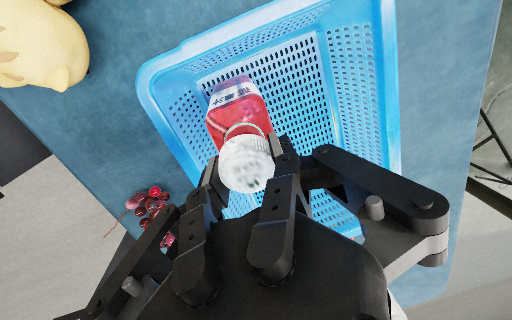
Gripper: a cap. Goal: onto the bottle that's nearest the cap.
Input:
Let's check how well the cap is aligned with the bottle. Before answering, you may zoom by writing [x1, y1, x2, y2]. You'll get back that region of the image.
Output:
[190, 100, 290, 200]
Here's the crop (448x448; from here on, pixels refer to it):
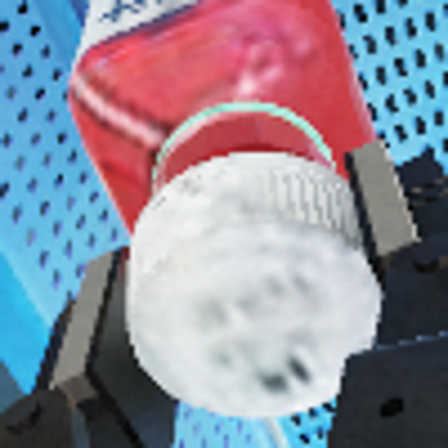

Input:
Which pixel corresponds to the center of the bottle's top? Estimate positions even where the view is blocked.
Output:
(252, 235)

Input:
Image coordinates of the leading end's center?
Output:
(256, 260)

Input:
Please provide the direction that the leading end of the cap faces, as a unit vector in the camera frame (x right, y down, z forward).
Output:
[-0.09, -0.61, 0.79]

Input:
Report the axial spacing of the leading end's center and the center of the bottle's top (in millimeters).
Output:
13 mm

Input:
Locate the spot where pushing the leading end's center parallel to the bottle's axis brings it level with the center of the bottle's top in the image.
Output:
(250, 224)

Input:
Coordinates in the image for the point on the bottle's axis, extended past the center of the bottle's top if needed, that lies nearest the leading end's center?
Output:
(259, 271)

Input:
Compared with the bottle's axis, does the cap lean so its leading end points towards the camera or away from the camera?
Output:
Towards

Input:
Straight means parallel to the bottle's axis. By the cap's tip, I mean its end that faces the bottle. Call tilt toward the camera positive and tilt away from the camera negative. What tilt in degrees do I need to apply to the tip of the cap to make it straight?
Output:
-8.7°

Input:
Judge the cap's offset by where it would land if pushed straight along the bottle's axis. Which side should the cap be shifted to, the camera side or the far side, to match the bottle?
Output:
The far side, 2 mm.

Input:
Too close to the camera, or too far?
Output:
Too close.
